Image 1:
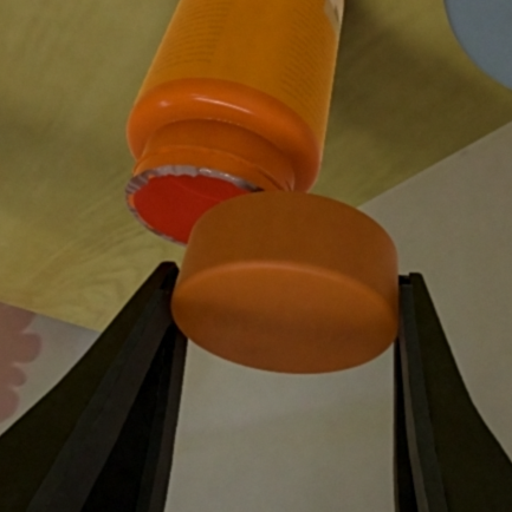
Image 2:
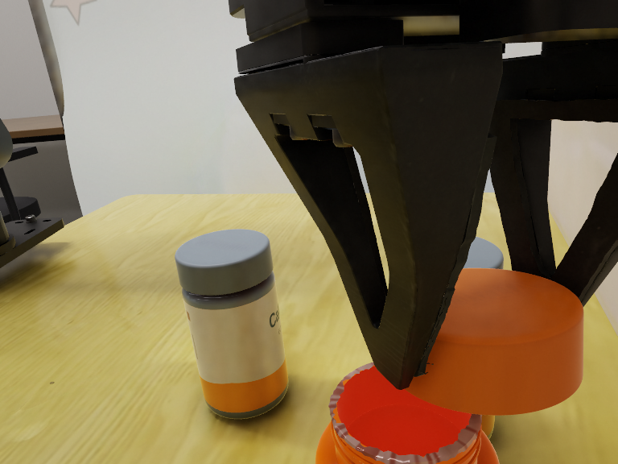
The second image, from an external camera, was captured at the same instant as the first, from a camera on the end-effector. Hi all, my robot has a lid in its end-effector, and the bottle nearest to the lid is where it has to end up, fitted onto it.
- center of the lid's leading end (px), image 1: (294, 259)
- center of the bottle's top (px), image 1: (207, 217)
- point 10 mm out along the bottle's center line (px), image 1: (197, 253)
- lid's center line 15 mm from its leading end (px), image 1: (286, 314)
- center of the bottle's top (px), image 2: (402, 402)
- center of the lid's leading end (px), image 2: (478, 359)
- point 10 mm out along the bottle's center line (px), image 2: (402, 372)
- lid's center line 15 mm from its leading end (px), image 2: (476, 309)
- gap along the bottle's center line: 7.6 mm
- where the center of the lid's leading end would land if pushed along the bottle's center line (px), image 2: (477, 382)
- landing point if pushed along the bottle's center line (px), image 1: (298, 232)

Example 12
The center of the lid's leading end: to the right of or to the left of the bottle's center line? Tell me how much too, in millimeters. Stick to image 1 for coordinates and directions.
right, 22.8 mm

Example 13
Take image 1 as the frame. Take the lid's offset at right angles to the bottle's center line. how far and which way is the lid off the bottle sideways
22.8 mm right

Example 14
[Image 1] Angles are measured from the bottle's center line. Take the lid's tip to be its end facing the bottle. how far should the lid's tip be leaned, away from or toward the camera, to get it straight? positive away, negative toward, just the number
-7.4°

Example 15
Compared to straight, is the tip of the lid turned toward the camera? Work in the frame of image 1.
No

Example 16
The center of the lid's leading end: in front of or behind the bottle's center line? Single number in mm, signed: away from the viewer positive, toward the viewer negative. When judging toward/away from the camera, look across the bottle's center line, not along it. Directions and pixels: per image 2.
11.5

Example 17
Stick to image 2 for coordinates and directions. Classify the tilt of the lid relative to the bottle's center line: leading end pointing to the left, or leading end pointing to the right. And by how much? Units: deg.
right, 3.0 degrees

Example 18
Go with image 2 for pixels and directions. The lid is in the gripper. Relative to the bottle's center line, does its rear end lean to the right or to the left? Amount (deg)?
left, 3.0 degrees
